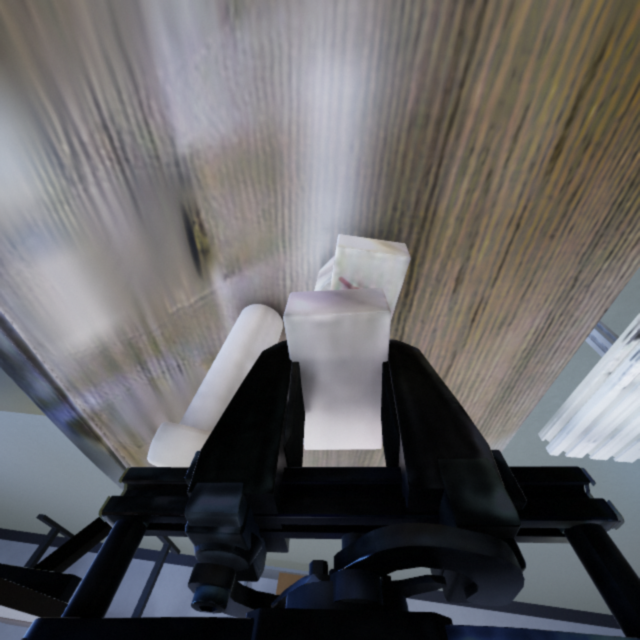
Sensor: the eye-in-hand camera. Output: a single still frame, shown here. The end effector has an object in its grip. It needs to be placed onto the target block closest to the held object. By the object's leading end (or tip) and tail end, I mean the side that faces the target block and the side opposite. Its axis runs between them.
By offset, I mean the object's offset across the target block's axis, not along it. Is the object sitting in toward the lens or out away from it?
out

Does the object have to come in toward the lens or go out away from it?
in

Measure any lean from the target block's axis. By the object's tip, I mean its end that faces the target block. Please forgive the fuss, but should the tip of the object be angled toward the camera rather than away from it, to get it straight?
Yes

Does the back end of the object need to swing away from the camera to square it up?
Yes

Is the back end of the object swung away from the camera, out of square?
No

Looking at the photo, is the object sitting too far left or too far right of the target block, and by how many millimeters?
Too far left, 7.5 mm

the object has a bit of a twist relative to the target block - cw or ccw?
ccw

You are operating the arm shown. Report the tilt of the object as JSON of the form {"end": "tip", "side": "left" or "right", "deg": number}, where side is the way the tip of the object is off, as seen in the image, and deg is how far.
{"end": "tip", "side": "left", "deg": 4}

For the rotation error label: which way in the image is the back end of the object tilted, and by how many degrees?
Right, 4°
